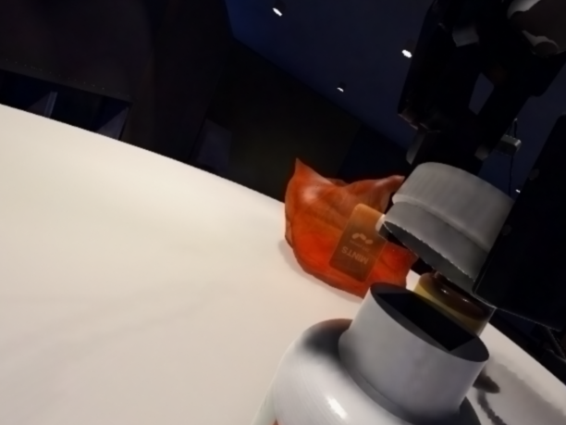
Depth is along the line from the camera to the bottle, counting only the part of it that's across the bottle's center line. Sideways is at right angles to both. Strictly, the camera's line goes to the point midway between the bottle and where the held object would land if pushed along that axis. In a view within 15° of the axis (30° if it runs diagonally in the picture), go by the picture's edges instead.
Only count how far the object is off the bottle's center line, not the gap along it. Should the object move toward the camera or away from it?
toward

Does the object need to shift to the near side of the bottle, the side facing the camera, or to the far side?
near

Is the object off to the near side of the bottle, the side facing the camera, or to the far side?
far

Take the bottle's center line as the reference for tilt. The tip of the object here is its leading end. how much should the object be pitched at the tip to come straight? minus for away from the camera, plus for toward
-13°

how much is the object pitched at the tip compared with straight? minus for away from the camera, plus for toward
+13°

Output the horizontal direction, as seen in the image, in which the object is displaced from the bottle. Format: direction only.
left

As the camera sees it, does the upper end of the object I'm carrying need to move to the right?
No
